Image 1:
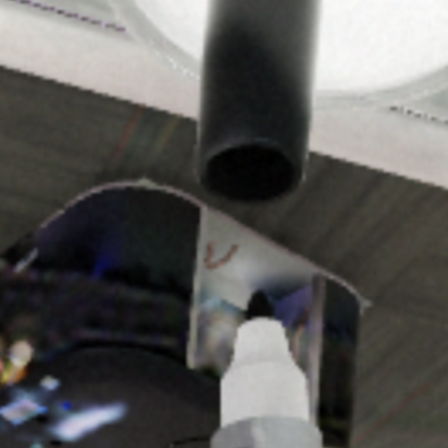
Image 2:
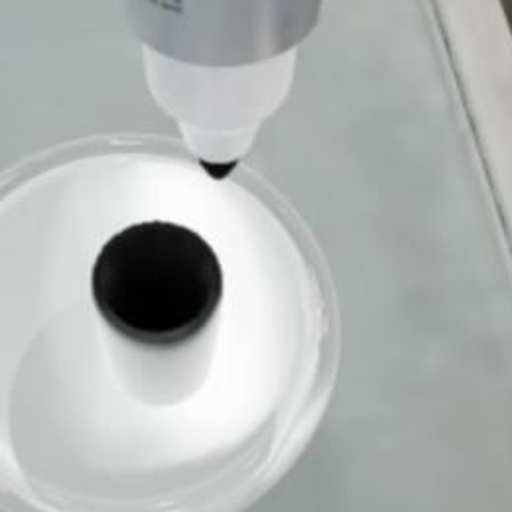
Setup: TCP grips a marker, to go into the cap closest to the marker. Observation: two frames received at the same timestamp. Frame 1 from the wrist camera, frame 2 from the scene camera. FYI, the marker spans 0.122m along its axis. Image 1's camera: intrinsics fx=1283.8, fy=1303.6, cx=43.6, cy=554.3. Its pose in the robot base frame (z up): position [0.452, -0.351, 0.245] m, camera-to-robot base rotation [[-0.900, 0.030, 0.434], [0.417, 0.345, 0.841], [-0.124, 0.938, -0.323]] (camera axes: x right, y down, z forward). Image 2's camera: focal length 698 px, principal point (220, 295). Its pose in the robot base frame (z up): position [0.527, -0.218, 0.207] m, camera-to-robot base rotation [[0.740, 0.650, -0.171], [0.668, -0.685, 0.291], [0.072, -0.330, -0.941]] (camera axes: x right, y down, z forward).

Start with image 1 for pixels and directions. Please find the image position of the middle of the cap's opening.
(249, 174)
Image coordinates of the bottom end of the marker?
(258, 291)
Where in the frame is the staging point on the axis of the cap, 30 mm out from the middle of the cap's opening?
(234, 357)
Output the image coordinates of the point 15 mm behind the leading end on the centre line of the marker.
(262, 381)
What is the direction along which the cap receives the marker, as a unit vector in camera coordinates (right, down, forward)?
[0.12, -0.94, 0.32]
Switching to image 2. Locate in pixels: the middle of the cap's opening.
(157, 278)
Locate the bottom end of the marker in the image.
(218, 174)
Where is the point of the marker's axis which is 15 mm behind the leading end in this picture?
(219, 74)
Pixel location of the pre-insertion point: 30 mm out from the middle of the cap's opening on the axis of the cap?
(152, 147)
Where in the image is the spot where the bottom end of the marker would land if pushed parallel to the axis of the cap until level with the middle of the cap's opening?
(210, 230)
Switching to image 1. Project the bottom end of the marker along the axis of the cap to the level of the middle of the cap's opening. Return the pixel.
(264, 210)
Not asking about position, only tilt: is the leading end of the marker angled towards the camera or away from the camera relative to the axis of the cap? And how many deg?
0°
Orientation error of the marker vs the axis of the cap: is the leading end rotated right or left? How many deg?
7° left
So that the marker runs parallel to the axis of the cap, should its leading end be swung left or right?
Right
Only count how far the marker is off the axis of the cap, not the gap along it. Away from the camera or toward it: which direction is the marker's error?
Away from the camera.
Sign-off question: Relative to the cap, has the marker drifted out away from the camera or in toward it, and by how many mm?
Out away from the camera, 8.8 mm
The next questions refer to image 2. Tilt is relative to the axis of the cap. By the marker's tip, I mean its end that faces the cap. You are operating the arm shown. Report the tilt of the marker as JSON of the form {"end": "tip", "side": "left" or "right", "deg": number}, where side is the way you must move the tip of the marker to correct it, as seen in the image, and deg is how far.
{"end": "tip", "side": "left", "deg": 4}
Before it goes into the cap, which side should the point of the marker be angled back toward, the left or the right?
It should be angled back toward the left.
